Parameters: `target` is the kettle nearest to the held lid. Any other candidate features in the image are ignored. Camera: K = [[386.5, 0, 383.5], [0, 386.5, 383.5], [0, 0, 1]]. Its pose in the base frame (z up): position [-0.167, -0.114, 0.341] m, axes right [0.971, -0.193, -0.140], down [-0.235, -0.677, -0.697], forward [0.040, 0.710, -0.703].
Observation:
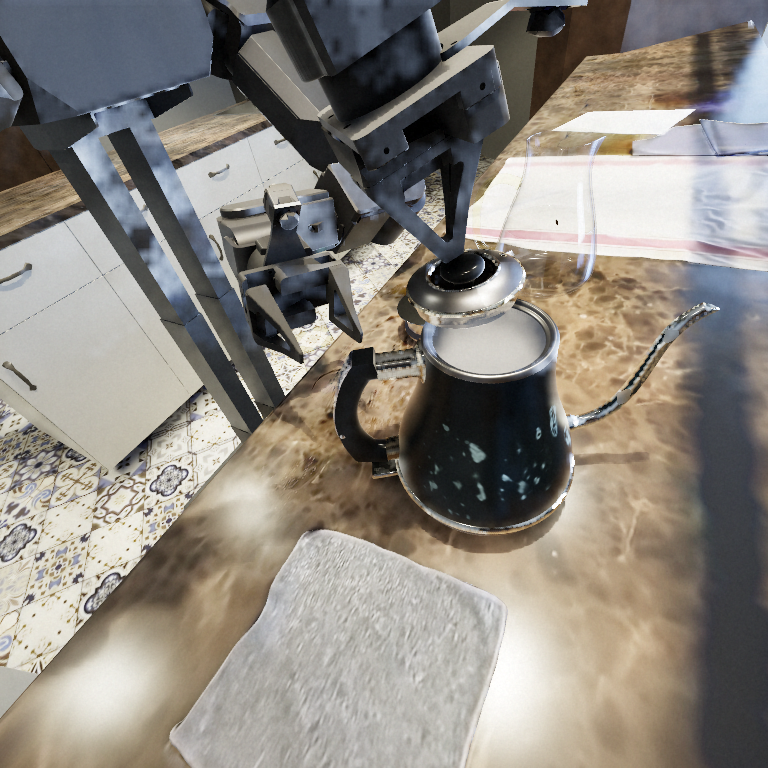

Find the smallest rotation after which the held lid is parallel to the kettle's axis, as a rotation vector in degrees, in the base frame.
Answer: [1, 6, 0]
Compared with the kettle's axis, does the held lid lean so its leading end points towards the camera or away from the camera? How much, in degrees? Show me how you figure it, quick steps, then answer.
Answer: If it were straight, the held lid would be seen about 57° from end-on
It's seen about 56° from end-on
Its upper end leans 57 - 56 = 1° towards the camera, so its leading end points away from the camera
Final answer: 1° away
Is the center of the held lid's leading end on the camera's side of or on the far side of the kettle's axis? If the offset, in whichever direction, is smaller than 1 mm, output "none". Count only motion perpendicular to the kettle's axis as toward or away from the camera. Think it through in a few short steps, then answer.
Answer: Leading end at (465, 297), kettle at (487, 331)
Gap along the axis ≈ 12.9 mm
Pushed straight in, it lands at (465, 312)
Its miss has a component of 18.3 px away from the camera
Scale that way ≈ 0.86 px/mm
Offset = 18.3 / 0.86 = 21.3 mm
Final answer: Far side
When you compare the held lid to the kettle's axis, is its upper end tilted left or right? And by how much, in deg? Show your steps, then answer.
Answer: Leading end at (465, 297)
20 mm back along its center line: (462, 272)
If it were straight, that would be at (465, 272)
The difference has a component of 3.1 px left
At about 1.52 px/mm, that's 3.1 / 1.52 = 2.0 mm
Its upper end leans asin(2.0 / 20) = 6° that way, so its leading end points right
Final answer: 6° left
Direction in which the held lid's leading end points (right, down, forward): [0.24, 0.68, 0.69]
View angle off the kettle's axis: 52°
